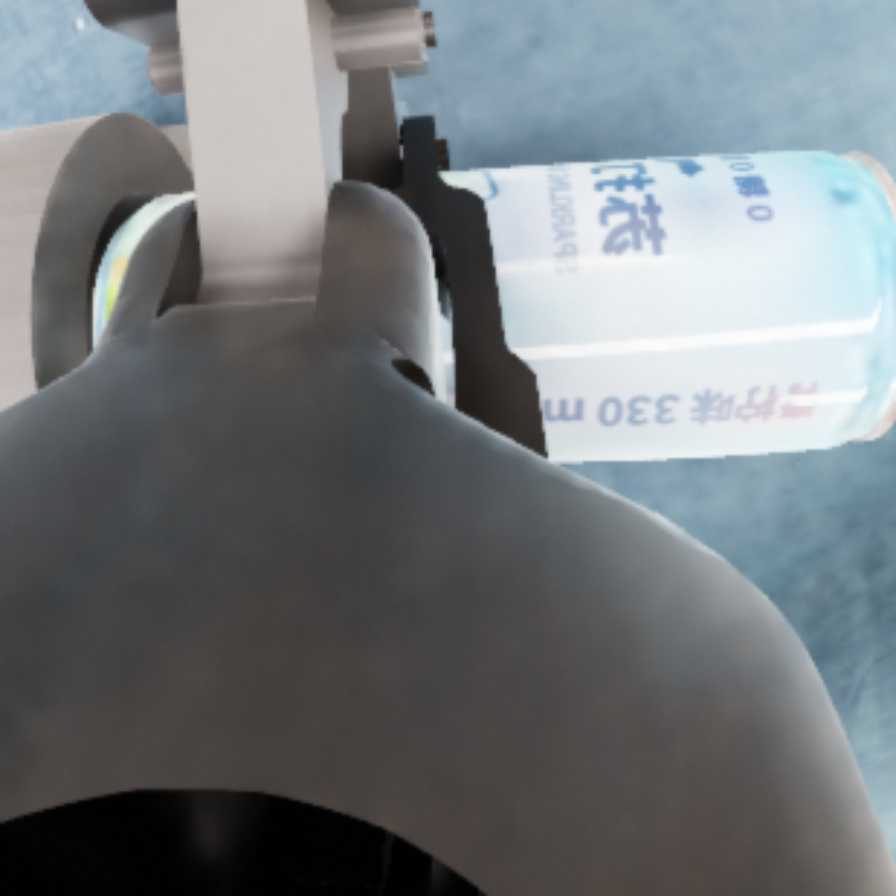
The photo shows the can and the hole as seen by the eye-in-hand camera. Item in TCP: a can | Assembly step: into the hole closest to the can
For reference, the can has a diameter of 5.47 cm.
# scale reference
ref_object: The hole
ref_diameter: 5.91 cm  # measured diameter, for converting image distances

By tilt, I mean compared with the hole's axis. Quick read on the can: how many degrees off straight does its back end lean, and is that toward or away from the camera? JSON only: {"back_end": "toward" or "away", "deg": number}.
{"back_end": "toward", "deg": 4}
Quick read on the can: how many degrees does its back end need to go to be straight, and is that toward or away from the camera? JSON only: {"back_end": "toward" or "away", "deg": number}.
{"back_end": "away", "deg": 4}
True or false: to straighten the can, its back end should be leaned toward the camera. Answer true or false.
false
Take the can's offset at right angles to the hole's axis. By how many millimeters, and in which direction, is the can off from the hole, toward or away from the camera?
5.1 mm toward the camera
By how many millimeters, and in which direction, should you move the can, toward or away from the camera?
5.1 mm away from the camera
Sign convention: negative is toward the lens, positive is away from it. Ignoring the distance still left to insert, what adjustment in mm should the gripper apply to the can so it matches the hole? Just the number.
5.1
